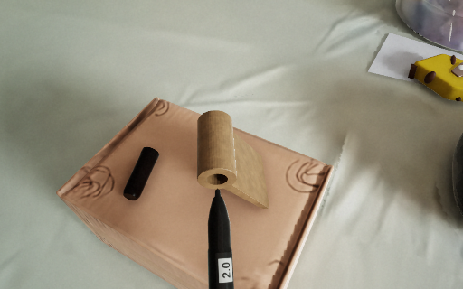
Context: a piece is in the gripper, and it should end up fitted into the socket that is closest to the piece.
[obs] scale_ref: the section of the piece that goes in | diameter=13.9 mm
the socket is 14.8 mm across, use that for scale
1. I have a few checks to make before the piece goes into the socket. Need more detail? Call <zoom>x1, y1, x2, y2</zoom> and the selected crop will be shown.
<zoom>140, 110, 300, 270</zoom>
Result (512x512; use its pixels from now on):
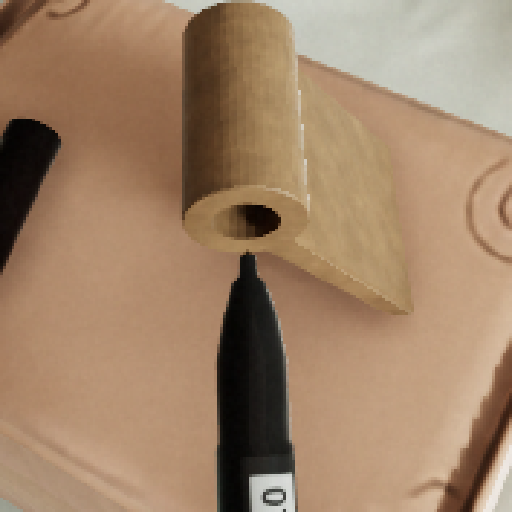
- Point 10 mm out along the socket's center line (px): [247, 263]
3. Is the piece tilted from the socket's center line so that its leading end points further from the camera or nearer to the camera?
Nearer
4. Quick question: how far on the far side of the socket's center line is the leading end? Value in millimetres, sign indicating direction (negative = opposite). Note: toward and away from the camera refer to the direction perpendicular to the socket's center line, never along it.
-7.8
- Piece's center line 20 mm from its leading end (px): [251, 350]
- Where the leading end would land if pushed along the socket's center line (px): [245, 203]
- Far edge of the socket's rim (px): [246, 239]
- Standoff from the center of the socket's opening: 11.0 mm
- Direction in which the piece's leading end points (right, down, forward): [-0.05, -0.94, 0.34]
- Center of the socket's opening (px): [246, 222]
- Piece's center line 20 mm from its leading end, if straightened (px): [251, 342]
